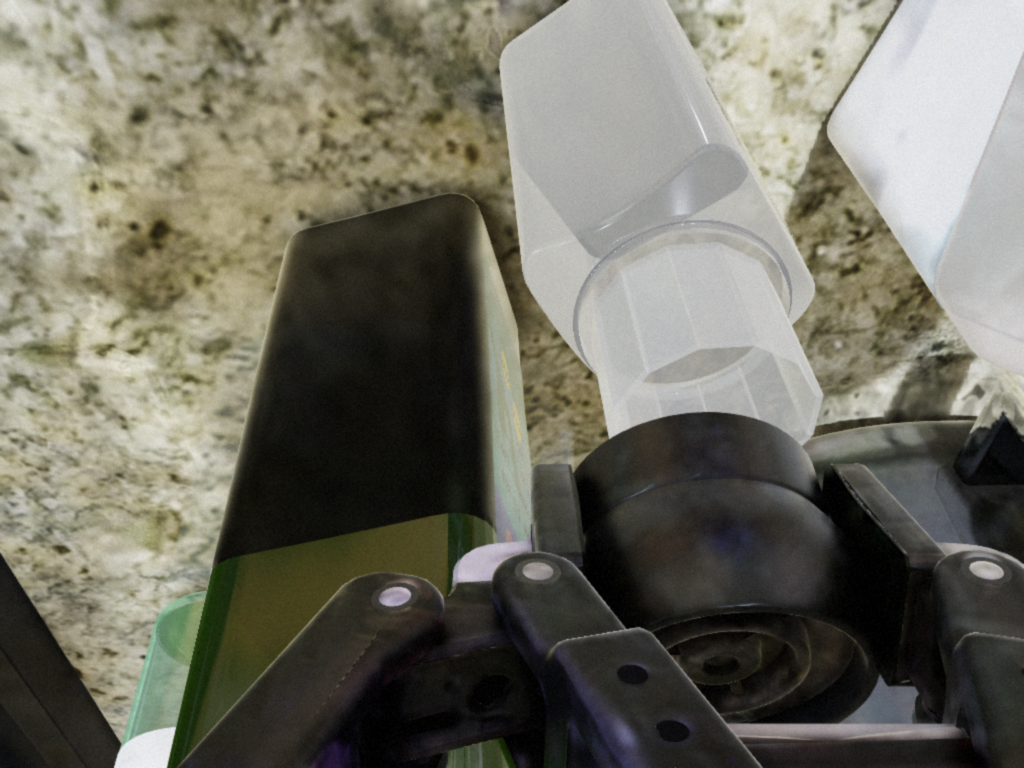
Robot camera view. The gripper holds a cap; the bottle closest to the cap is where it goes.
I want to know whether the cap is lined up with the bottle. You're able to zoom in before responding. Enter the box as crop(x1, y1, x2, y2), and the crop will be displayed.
crop(420, 248, 940, 768)
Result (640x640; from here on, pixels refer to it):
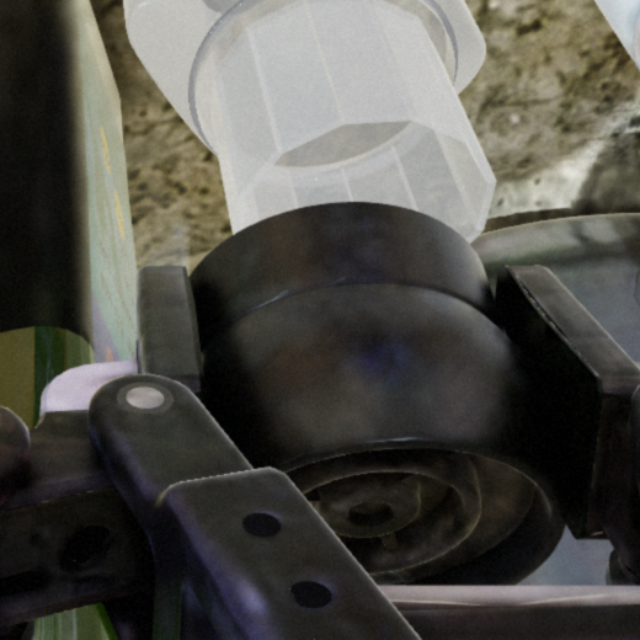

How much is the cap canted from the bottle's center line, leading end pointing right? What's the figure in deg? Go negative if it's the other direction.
2.5

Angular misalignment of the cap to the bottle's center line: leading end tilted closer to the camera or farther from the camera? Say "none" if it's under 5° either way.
none

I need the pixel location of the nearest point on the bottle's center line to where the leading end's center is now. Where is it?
(382, 274)

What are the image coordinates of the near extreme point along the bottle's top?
(338, 119)

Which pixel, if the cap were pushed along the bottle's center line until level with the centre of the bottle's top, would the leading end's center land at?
(313, 249)

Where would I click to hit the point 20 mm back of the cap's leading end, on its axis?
(351, 419)

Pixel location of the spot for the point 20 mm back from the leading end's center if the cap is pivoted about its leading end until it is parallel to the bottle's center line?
(357, 418)

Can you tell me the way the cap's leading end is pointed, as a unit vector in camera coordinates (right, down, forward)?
[-0.02, -0.68, 0.73]

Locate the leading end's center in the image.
(329, 309)

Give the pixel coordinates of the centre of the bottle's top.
(363, 214)

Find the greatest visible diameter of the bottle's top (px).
263

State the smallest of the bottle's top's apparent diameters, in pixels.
178

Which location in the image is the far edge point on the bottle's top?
(384, 295)

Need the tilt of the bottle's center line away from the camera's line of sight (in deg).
46.5

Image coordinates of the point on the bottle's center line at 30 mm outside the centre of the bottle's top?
(411, 365)

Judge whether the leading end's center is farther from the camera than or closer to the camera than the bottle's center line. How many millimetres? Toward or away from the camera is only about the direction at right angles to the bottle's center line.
5 mm farther

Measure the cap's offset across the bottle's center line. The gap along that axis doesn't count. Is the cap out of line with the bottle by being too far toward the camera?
No

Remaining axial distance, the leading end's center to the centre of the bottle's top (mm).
13 mm

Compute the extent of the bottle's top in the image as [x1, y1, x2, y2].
[235, 113, 493, 300]

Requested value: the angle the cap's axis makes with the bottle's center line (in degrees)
2.5
